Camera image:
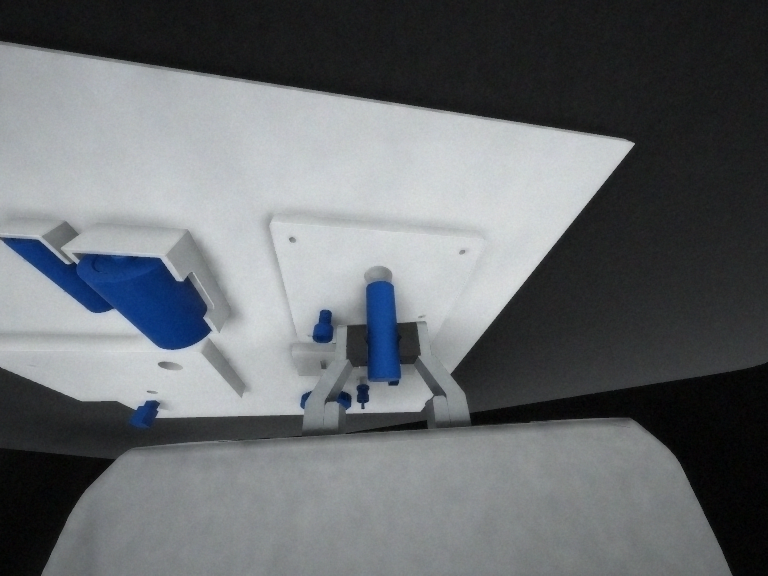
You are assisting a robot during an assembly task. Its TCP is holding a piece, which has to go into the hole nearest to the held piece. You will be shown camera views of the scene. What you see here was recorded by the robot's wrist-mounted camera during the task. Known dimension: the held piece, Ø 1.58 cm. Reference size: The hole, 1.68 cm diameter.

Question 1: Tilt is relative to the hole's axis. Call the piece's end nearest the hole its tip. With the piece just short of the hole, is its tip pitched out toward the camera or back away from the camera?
Out toward the camera
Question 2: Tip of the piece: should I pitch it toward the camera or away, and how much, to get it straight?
Away, 14.9°
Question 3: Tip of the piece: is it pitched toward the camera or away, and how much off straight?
Toward, 14.9°
